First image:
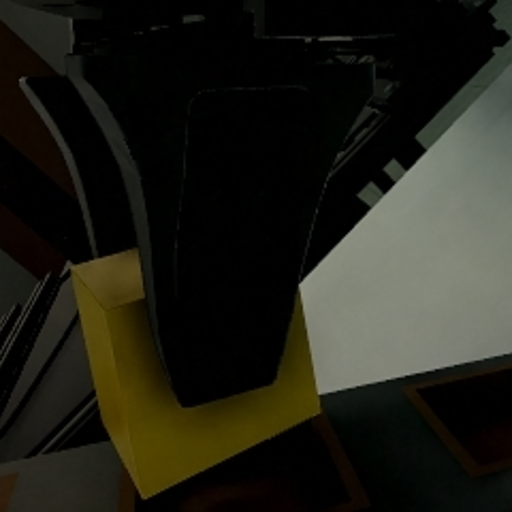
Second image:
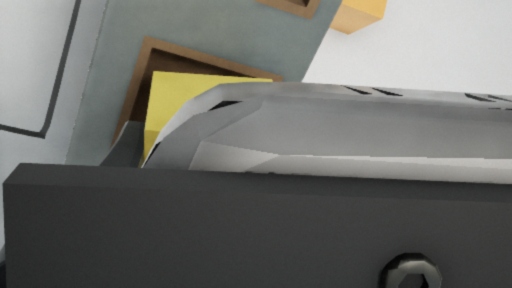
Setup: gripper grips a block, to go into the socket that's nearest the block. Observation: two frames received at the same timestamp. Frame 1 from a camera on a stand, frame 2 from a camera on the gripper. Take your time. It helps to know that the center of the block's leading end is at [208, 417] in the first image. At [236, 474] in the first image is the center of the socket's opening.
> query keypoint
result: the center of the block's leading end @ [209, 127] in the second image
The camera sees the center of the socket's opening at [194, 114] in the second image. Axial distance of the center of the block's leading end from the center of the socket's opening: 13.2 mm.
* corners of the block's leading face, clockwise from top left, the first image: [102, 422], [256, 357], [321, 412], [143, 501]
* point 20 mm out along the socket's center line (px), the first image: [231, 391]
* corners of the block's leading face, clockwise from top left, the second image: [153, 70], [272, 78], [258, 177], [150, 172]
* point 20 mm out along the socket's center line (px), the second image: [194, 147]
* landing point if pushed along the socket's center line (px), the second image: [208, 106]
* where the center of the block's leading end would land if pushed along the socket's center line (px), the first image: [212, 472]

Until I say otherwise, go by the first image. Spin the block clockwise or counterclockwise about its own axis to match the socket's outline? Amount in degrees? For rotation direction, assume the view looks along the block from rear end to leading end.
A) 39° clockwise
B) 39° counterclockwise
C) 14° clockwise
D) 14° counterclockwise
C

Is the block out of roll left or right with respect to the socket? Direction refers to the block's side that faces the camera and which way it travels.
right

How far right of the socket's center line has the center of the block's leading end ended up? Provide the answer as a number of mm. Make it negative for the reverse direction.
-5.5

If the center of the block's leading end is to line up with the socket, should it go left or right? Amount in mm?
right, 5.5 mm

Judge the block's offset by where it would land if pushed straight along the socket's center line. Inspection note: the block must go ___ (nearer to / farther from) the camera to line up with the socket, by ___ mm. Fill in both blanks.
Nearer to, 3.4 mm

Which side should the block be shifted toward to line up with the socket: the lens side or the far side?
the lens side

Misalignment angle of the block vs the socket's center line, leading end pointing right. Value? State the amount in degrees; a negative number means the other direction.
6

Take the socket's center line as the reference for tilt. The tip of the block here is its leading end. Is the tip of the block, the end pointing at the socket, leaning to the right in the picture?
Yes

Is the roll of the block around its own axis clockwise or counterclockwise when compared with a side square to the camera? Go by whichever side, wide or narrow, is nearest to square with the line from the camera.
counterclockwise

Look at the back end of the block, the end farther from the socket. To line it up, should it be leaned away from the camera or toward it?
Away

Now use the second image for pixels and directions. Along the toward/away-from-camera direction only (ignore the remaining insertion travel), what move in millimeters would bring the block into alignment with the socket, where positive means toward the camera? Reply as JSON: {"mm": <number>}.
{"mm": -3.7}

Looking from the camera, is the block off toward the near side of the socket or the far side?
Near side
